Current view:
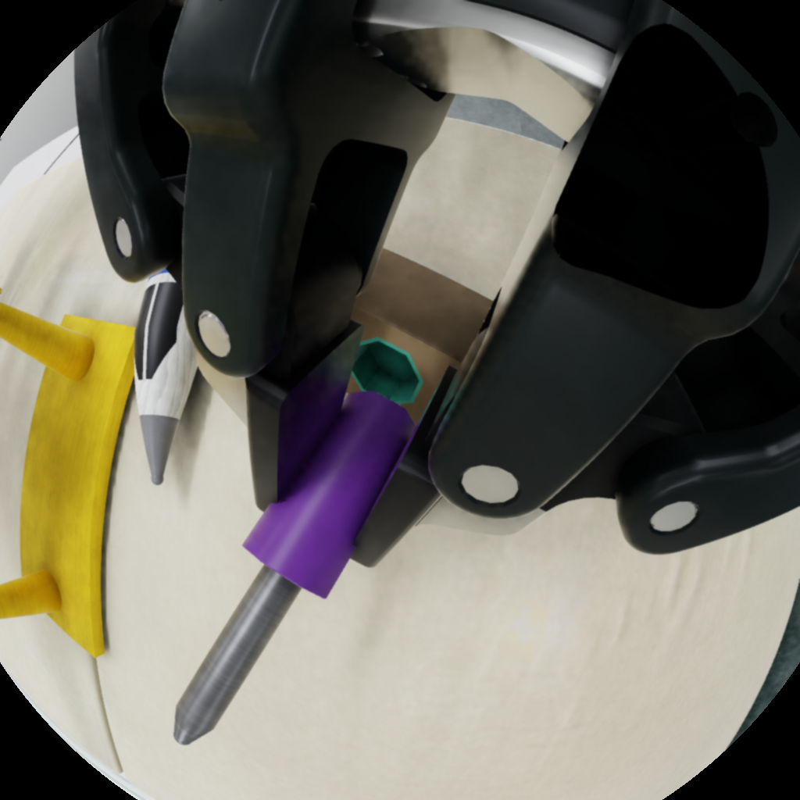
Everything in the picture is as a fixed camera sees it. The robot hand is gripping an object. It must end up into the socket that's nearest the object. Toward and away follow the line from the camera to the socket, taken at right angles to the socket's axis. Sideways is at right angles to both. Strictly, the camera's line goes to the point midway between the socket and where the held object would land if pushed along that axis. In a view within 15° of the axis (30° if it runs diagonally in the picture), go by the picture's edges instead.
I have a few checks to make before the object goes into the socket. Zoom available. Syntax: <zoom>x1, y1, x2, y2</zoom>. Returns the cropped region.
<zoom>180, 250, 650, 720</zoom>
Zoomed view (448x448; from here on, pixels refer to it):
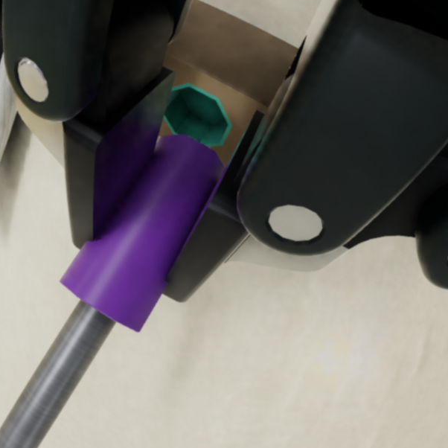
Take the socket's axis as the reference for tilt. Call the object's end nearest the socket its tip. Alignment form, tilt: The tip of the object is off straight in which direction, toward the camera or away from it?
The tip is off straight by 8° toward the camera.
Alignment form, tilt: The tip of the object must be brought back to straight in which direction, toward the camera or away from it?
The tip must be brought back 8° away from the camera.
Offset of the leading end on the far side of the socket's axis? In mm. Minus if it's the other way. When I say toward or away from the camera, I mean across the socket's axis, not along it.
-3.7
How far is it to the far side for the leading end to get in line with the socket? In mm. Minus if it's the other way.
3.7
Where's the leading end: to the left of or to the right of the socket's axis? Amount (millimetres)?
Right, 5.9 mm
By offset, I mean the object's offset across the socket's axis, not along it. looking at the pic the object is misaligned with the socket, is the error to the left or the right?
to the right
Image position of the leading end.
[193, 160]
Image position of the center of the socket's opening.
[193, 117]
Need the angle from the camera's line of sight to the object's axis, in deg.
61°
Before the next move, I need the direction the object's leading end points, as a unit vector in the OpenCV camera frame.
[0.44, -0.71, 0.54]
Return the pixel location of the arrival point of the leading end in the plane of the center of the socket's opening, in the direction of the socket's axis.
[218, 122]
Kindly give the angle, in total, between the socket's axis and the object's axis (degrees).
8°
